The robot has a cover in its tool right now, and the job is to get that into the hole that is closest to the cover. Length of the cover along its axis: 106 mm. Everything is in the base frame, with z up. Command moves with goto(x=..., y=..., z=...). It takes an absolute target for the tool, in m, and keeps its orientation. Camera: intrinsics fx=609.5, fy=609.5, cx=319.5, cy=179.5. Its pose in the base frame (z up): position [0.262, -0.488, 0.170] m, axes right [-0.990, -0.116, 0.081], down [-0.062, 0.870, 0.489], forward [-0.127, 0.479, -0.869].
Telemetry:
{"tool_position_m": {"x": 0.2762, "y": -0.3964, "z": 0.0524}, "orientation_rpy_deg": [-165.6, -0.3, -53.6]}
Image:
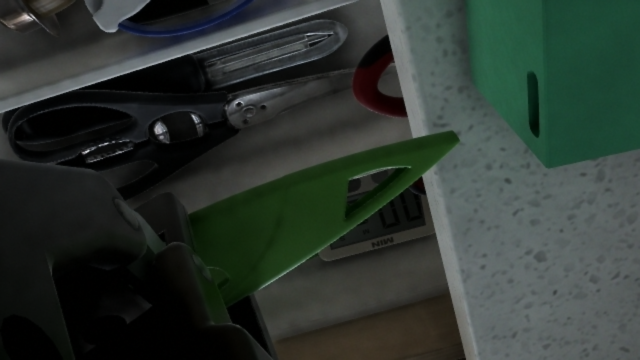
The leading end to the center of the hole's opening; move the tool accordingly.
goto(x=0.2594, y=-0.4039, z=0.0491)

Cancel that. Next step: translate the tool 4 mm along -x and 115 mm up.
goto(x=0.2722, y=-0.3964, z=0.1674)
